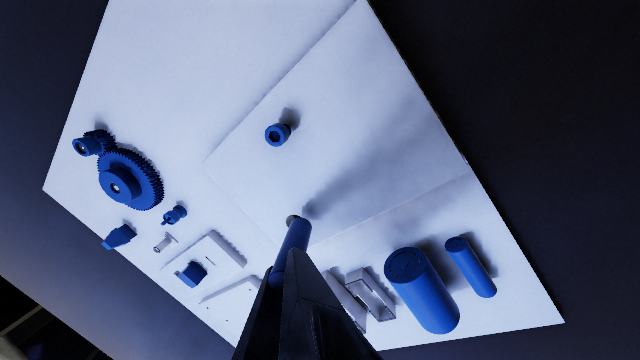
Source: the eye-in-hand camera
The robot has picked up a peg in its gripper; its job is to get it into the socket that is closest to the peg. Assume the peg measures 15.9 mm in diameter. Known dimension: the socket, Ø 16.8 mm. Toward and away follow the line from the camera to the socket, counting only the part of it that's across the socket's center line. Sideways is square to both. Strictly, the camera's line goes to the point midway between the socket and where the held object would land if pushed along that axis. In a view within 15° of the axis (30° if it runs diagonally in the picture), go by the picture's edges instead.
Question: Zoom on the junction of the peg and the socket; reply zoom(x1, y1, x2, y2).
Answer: zoom(240, 180, 380, 320)
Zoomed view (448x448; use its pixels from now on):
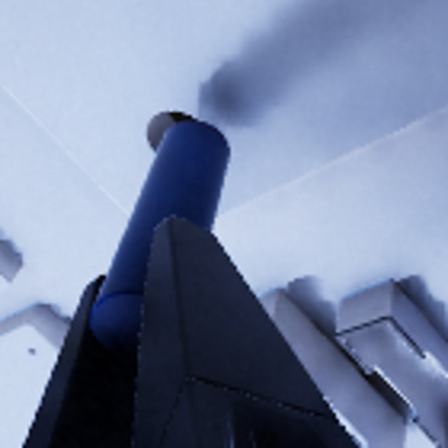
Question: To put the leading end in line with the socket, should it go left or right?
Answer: left
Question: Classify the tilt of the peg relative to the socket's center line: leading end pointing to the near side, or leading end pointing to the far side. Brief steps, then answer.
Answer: If it were straight, the peg would be seen about 43° from end-on
It's seen about 37° from end-on
Its tail end leans 43 - 37 = 6° to the near side, so its leading end points to the far side
So: far side
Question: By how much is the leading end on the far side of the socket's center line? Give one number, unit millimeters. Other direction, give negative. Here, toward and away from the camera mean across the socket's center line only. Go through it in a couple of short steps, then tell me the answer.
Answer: Leading end at [195, 148], socket at [178, 139]
Gap along the axis ≈ 10.7 mm
Pushed straight in, it lands at [209, 120]
Its miss has a component of 30.7 px to the near side
Scale that way ≈ 3.14 px/mm
Offset = 30.7 / 3.14 = 9.8 mm
So: -9.8
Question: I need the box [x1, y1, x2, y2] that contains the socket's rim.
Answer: [146, 111, 210, 166]
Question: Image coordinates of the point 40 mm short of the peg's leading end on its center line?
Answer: [152, 285]
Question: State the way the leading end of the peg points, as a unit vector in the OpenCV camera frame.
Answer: [0.11, -0.39, 0.92]
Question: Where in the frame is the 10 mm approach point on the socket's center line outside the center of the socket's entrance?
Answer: [164, 165]
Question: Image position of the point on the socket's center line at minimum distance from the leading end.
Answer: [163, 167]
